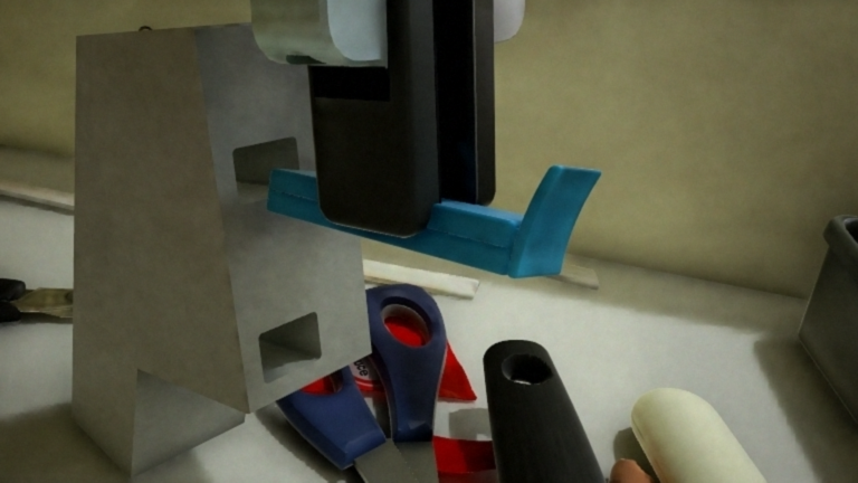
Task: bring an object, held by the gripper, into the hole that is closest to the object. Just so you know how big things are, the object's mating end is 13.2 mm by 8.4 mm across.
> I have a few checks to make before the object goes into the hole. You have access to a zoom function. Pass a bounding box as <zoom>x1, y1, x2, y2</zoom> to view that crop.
<zoom>170, 0, 520, 350</zoom>
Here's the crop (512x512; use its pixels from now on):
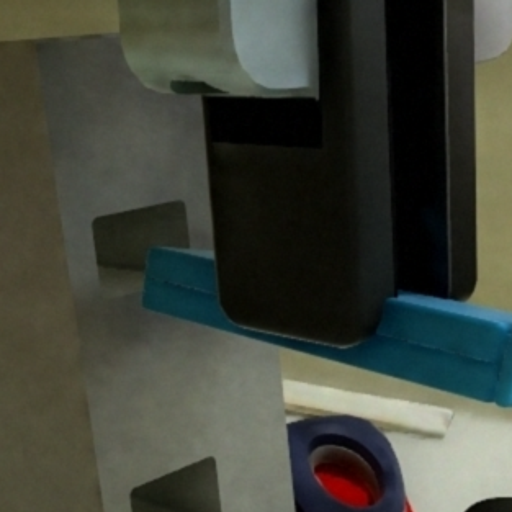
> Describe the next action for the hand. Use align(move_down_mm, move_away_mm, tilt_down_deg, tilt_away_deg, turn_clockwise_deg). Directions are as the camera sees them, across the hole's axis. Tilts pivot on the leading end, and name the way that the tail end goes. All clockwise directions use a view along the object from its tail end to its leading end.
align(-3.4, -1.4, -4, -1, -14)
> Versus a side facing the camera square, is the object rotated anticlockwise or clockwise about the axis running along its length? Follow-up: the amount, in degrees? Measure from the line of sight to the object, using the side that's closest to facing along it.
Anticlockwise, 8°
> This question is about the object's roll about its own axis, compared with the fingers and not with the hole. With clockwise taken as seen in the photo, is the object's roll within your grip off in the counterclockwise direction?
No
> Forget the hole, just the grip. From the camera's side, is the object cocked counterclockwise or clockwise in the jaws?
clockwise
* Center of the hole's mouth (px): (144, 248)
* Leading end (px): (181, 278)
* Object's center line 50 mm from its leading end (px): (494, 349)
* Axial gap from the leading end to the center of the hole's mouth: 6 mm
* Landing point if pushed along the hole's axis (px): (150, 274)
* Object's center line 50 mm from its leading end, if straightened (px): (494, 318)
